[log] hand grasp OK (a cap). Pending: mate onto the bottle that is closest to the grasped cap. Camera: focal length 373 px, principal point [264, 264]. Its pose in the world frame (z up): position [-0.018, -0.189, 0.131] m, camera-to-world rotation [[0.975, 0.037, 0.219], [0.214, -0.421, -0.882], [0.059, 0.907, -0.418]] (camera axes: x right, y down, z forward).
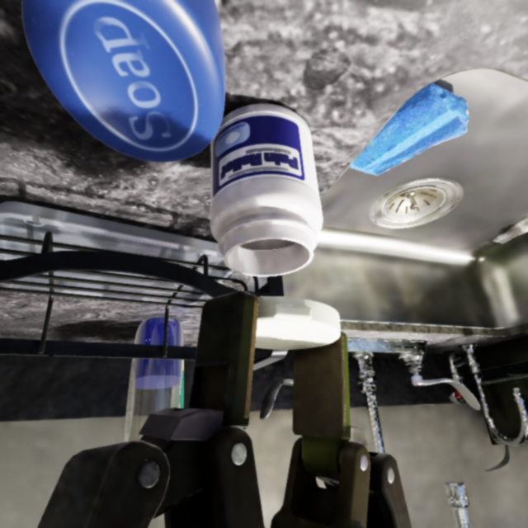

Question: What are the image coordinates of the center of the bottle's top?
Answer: [268, 259]

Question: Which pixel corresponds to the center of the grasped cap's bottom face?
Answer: [278, 316]

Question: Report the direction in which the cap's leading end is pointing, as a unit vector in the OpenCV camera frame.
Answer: [0.03, -0.91, 0.41]

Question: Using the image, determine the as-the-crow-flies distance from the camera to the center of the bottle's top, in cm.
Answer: 15.4 cm

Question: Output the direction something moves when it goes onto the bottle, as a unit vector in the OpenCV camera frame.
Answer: [-0.06, -0.91, 0.42]

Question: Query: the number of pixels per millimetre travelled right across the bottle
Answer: 2.4

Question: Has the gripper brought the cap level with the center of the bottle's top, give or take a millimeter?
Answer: No

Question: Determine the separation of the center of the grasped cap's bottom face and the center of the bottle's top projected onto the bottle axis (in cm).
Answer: 2.75 cm

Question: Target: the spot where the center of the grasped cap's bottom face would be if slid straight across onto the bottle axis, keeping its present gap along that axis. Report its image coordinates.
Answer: [273, 323]

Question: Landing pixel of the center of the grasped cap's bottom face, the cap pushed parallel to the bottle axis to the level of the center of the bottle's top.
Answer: [272, 248]

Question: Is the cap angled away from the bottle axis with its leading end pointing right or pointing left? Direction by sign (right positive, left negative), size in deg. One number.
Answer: 5

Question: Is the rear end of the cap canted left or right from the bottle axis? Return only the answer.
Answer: Left

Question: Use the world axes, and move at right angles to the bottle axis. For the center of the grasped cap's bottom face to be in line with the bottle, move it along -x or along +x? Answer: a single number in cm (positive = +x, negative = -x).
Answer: 0.07

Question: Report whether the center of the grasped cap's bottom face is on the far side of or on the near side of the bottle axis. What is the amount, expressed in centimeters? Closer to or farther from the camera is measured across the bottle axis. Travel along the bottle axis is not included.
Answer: Near side, 0.98 cm

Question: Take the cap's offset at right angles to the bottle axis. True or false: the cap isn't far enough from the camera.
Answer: True

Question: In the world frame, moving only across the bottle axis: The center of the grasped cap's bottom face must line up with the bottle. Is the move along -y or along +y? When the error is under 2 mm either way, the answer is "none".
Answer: -y

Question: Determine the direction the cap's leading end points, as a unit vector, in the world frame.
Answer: [0.09, 0.02, -1.00]

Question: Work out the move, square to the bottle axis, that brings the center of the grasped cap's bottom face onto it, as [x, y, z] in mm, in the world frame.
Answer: [0.7, -10.0, 0.0]

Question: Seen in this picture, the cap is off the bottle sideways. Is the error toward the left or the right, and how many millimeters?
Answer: Toward the right, 1.9 mm

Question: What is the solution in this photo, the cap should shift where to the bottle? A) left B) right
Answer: A
